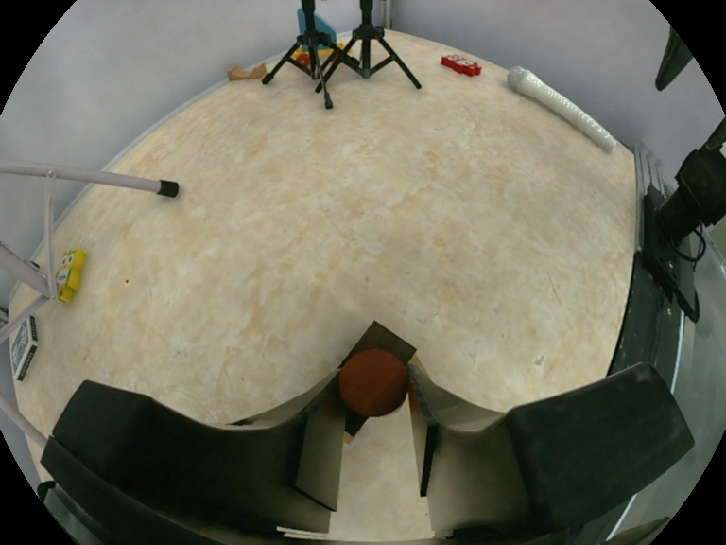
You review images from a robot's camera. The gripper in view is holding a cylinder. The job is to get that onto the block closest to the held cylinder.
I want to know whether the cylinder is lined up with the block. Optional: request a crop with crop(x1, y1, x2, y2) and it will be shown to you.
crop(300, 290, 520, 510)
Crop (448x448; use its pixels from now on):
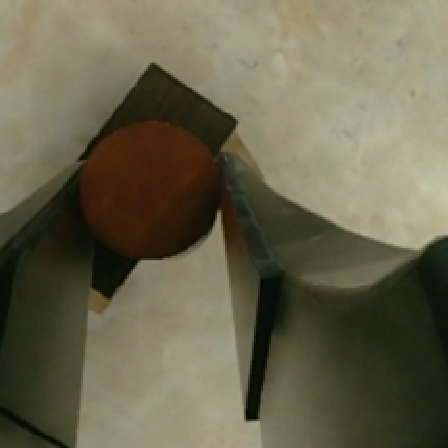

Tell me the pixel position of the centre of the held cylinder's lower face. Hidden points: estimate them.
[160, 205]

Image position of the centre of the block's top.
[131, 179]

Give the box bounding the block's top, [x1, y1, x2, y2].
[17, 59, 241, 301]

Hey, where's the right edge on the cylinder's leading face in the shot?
[218, 202]

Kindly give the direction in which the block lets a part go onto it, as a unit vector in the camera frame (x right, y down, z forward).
[0.01, 0.43, 0.90]

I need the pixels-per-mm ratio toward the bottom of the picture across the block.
3.7

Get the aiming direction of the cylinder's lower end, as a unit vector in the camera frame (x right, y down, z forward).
[0.13, 0.52, 0.85]

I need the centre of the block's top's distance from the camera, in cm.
15.0 cm

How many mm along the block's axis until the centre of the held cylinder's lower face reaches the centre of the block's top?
Unclear from nearly end-on: roughly 0 to 12 mm. A side view would settle it.

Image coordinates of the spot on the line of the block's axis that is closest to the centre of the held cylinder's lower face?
[131, 178]

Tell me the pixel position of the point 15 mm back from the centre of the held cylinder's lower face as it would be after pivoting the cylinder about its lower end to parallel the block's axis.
[163, 204]

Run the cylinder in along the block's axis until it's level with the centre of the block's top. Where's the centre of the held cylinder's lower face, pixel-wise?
[159, 205]

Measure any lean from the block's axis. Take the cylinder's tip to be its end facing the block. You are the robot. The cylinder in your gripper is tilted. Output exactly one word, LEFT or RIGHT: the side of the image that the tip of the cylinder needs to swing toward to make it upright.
LEFT

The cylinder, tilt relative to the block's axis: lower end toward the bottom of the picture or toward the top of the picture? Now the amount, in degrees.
6 degrees down

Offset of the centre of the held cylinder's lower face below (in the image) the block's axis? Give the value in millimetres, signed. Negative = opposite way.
+7

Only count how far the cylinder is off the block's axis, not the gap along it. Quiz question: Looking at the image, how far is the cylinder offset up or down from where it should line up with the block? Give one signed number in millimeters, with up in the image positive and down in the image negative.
-7 mm
